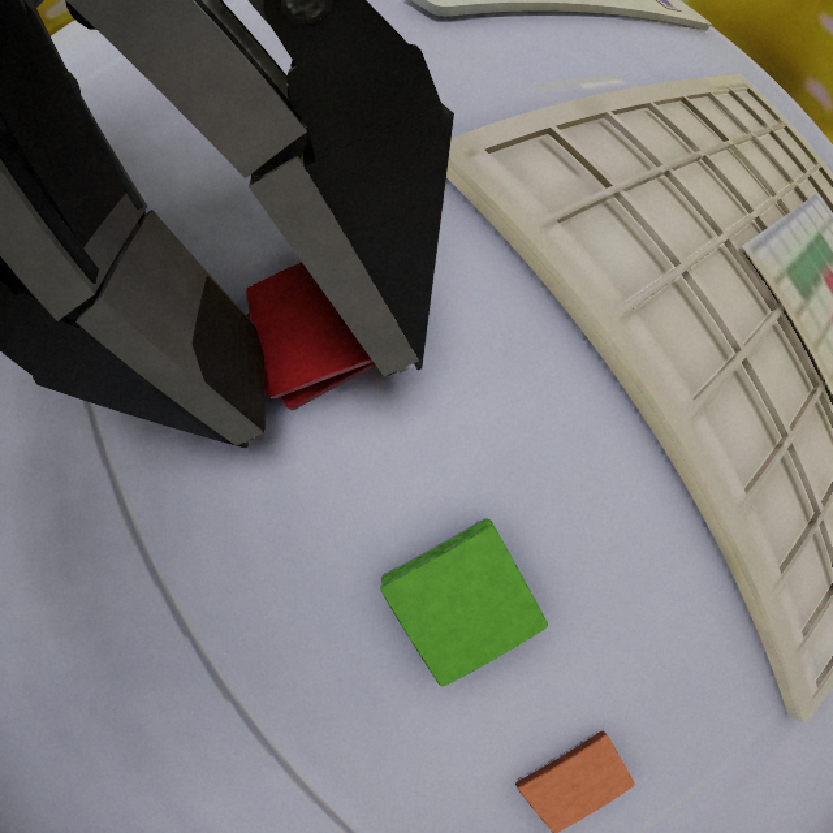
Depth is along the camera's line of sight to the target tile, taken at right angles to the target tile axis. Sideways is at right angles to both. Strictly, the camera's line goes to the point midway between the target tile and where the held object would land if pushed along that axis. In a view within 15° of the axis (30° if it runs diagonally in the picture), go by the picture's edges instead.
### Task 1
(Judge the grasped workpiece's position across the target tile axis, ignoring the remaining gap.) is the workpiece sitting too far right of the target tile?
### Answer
yes
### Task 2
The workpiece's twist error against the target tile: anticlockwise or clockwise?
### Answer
The twist error is clockwise.
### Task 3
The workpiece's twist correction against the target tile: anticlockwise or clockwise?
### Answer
The twist correction is anticlockwise.
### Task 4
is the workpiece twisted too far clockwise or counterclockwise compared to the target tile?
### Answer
clockwise
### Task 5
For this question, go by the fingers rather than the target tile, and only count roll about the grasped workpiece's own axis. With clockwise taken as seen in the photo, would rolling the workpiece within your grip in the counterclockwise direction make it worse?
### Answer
No
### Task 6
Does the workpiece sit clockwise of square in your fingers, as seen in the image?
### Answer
Yes
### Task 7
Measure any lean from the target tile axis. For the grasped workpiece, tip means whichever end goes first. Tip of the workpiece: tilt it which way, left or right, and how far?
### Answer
15° to the left
